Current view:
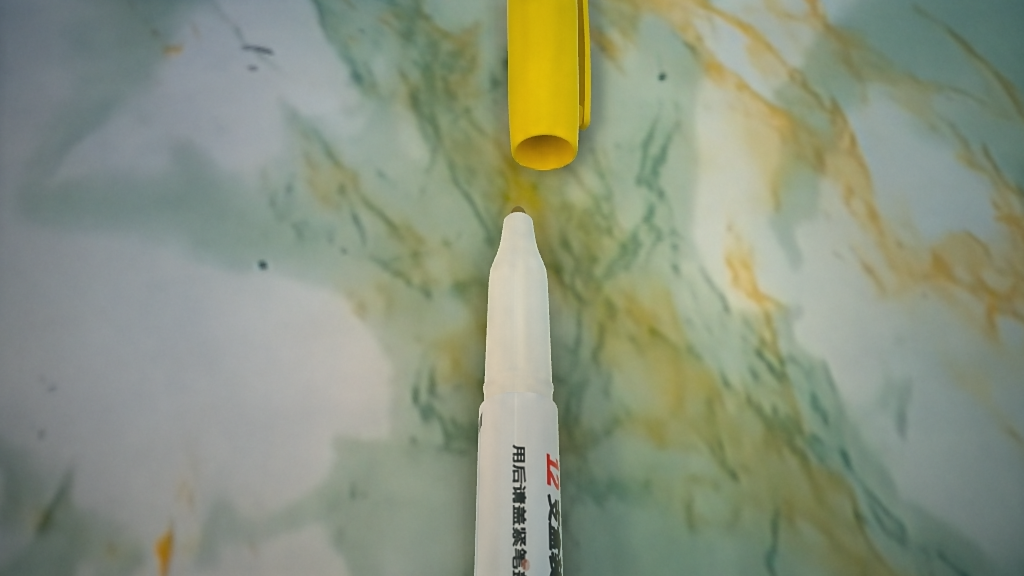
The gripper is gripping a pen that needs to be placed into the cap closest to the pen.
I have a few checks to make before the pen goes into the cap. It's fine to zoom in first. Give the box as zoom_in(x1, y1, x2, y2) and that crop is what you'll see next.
zoom_in(340, 20, 770, 450)
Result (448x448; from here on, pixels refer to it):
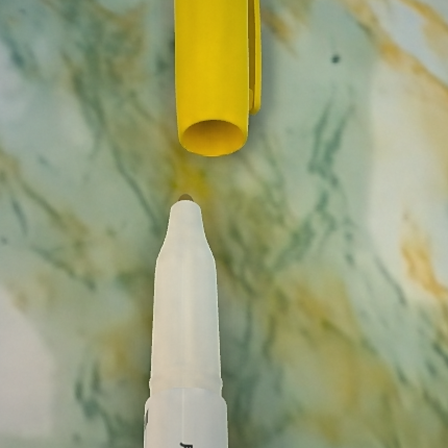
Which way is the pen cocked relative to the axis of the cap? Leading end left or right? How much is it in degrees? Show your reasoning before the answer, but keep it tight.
Leading end at (185, 194)
30 mm back along its center line: (185, 385)
If it were straight, that would be at (185, 397)
The difference has a component of 0.6 px right
At about 7.98 px/mm, that's 0.6 / 7.98 = 0.1 mm
Its back end leans asin(0.1 / 30) = 0° that way
Answer: 0 degrees
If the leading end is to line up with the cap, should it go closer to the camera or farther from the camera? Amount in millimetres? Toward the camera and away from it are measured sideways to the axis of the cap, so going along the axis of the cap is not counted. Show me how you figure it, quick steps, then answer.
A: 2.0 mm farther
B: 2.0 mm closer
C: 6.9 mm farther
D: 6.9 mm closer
Leading end at (185, 194), cap at (213, 138)
Gap along the axis ≈ 14.2 mm
Pushed straight in, it lands at (185, 111)
Its miss has a component of 26.8 px closer to the camera
Scale that way ≈ 3.9 px/mm
Offset = 26.8 / 3.9 = 6.9 mm
Answer: C
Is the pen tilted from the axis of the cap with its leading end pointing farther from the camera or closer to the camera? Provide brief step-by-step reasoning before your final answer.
Leading end at (185, 194)
30 mm back along its center line: (185, 385)
If it were straight, that would be at (185, 397)
The difference has a component of 10.1 px closer to the camera
At about 2.73 px/mm, that's 10.1 / 2.73 = 3.7 mm
Its back end leans asin(3.7 / 30) = 7° that way, so its leading end points farther from the camera
Answer: Farther
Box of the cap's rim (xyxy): [182, 120, 243, 155]
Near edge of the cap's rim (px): (213, 120)
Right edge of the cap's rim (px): (243, 137)
